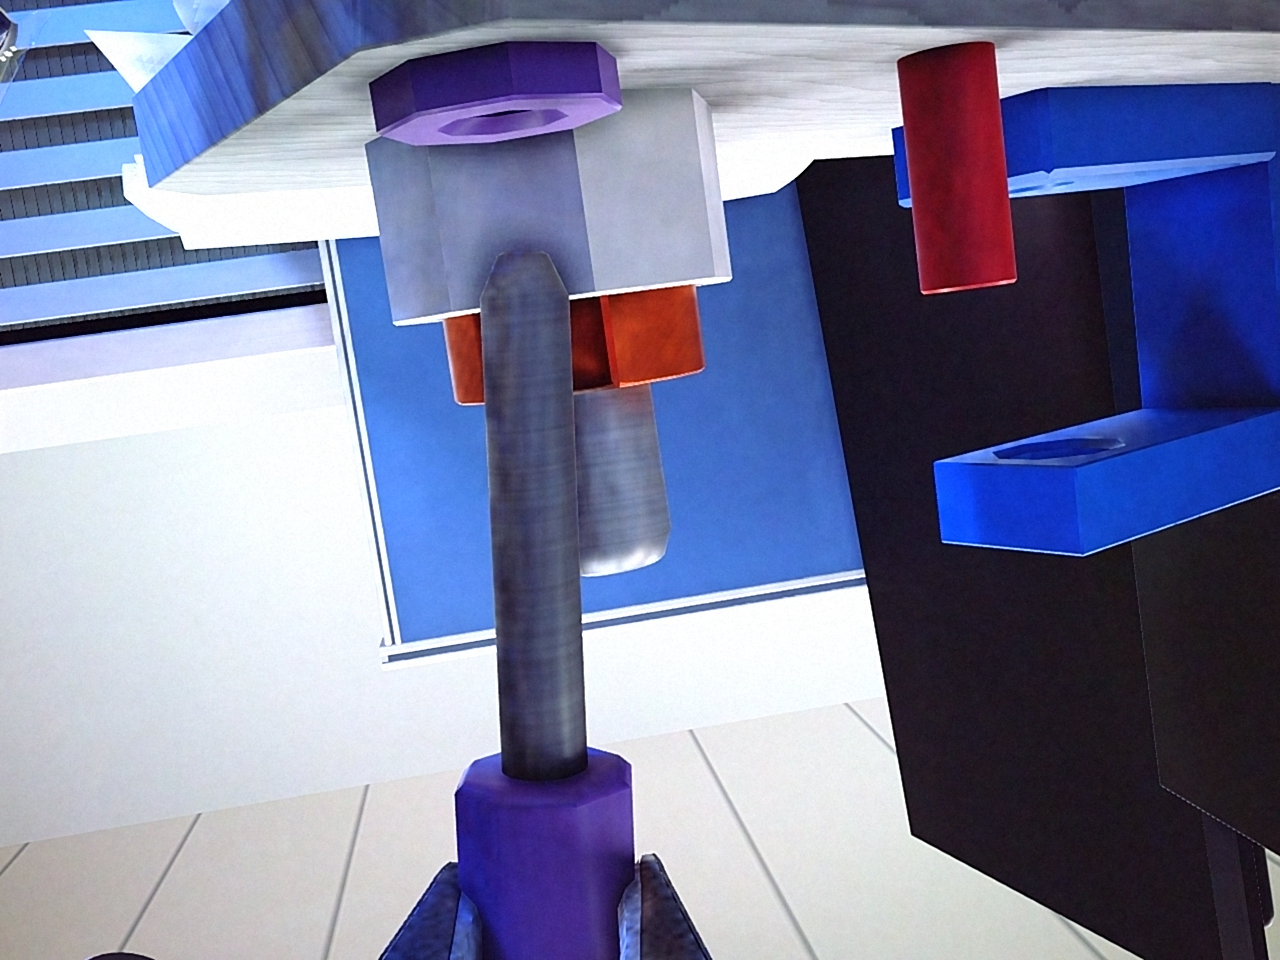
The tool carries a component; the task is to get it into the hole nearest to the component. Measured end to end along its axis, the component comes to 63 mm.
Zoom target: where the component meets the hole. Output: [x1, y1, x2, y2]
[250, 0, 880, 630]
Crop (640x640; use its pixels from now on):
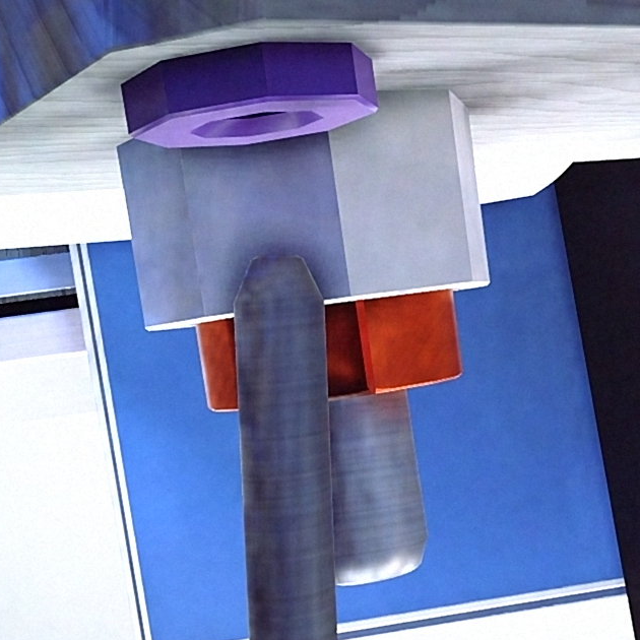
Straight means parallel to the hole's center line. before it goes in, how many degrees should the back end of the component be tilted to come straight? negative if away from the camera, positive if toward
-2°
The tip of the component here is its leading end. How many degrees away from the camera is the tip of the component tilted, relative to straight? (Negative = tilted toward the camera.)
2°
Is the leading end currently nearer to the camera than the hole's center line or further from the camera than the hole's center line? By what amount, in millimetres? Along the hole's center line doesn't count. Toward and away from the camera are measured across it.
nearer, 1.7 mm
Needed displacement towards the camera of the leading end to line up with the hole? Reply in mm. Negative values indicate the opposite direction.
-1.7
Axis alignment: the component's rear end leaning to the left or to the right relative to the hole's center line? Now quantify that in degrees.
left, 6°
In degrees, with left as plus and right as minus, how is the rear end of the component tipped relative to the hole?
+6°
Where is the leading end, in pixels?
(276, 256)
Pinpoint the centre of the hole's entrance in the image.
(256, 124)
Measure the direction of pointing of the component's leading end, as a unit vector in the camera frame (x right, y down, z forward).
[-0.04, -1.00, -0.09]
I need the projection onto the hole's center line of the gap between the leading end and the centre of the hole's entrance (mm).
10.2 mm
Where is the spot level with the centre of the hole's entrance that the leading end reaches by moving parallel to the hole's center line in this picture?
(257, 121)
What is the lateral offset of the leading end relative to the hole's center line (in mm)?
1.7 mm
